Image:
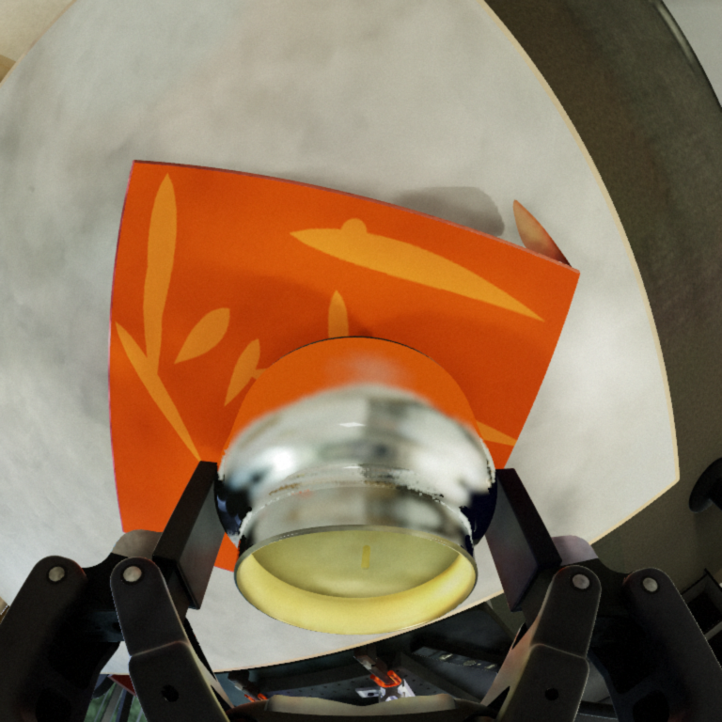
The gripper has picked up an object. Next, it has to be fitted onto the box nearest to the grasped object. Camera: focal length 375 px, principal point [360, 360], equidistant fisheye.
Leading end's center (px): [355, 437]
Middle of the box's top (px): [401, 466]
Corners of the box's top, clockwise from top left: [352, 191], [583, 271], [423, 608], [264, 582]
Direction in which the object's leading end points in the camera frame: [-0.01, -0.47, 0.88]
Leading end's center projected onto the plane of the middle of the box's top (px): [356, 406]
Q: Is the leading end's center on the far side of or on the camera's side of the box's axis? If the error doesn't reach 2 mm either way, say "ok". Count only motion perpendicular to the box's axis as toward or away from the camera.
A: Camera's side
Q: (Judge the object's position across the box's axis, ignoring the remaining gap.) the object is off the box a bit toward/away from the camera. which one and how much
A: toward, 32 mm
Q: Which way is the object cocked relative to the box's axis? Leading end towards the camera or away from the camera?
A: Towards
